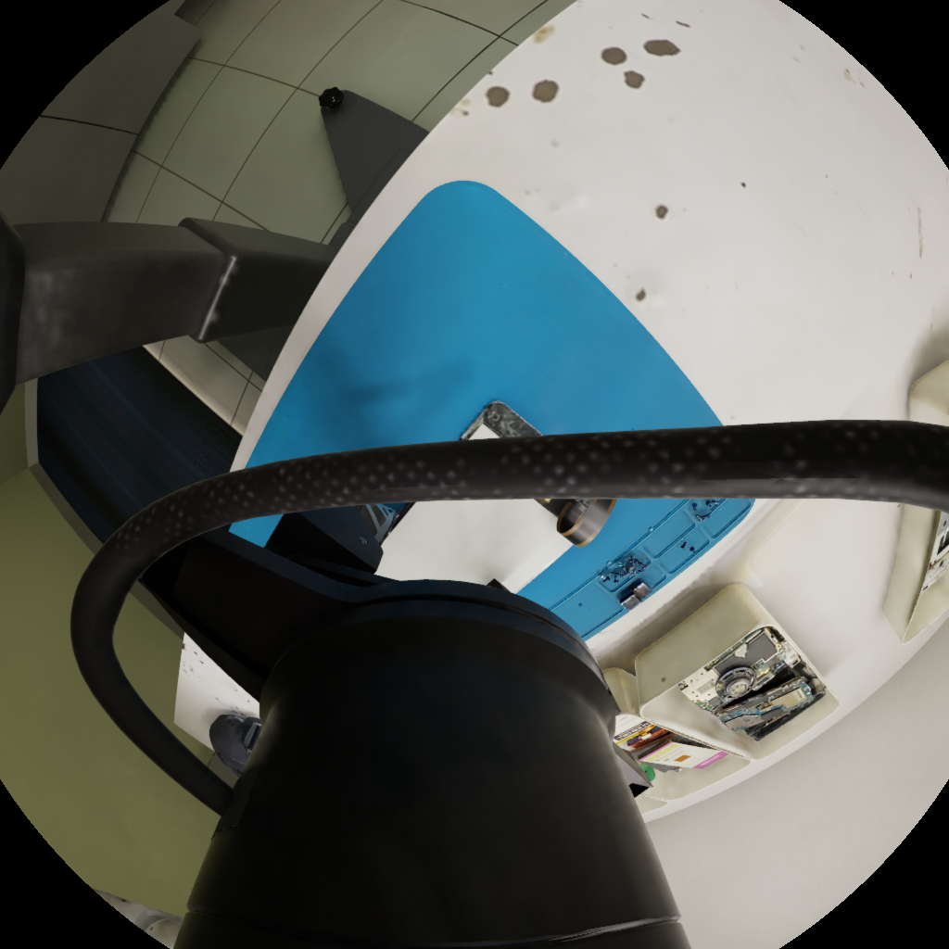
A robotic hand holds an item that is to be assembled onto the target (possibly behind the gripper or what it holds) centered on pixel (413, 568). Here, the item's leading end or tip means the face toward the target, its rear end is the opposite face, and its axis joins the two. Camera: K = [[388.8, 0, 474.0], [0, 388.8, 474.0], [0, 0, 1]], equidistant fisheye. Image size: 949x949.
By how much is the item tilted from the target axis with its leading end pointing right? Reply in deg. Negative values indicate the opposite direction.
-1
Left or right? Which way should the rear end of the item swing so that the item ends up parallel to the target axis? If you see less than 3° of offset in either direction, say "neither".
neither
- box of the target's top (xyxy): [195, 160, 770, 733]
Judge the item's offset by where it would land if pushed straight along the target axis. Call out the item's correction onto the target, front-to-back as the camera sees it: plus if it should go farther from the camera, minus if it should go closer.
+23 mm
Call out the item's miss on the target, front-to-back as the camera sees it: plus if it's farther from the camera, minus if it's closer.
-23 mm
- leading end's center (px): (467,548)
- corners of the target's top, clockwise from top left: (454,160), (770,494), (409,733), (195,589)
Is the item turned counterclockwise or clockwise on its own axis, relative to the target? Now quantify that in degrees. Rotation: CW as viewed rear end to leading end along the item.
counterclockwise, 3°
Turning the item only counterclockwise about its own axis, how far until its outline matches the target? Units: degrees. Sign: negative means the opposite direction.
-3
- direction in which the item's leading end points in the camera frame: [0.10, -0.41, 0.91]
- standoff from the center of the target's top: 1 mm
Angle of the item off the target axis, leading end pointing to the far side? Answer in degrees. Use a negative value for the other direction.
0
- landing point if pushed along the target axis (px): (467,547)
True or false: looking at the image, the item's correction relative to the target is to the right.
False
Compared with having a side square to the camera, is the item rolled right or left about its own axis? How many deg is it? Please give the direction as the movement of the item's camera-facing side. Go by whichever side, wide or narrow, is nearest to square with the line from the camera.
right, 29°
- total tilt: 1°
